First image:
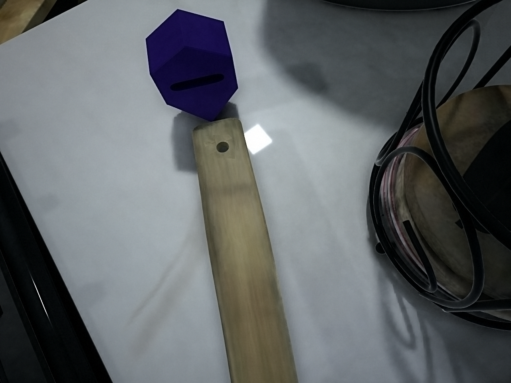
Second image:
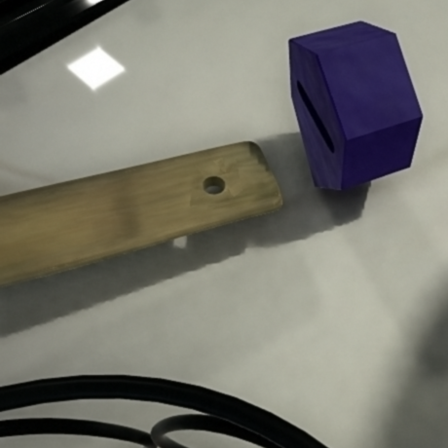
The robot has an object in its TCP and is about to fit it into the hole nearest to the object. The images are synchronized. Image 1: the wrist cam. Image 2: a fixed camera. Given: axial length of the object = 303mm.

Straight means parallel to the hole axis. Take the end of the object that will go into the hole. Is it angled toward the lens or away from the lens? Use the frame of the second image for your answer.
Away from the lens
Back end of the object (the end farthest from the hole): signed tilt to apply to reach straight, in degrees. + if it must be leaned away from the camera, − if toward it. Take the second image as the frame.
6°
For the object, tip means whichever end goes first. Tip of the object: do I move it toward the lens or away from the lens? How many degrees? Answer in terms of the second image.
Toward the lens, 6°
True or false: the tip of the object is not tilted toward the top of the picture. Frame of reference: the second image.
True
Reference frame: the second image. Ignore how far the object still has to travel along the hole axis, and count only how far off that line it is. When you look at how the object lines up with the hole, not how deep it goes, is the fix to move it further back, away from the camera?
No
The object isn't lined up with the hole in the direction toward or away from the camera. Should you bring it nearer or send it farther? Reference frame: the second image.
Nearer
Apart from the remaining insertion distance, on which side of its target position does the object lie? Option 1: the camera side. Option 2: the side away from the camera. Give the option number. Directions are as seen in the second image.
2
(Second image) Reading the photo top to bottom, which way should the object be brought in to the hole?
Toward the top
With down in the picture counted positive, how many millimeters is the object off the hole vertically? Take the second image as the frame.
11.7 mm
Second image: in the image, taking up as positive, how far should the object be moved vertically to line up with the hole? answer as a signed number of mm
+11.7 mm
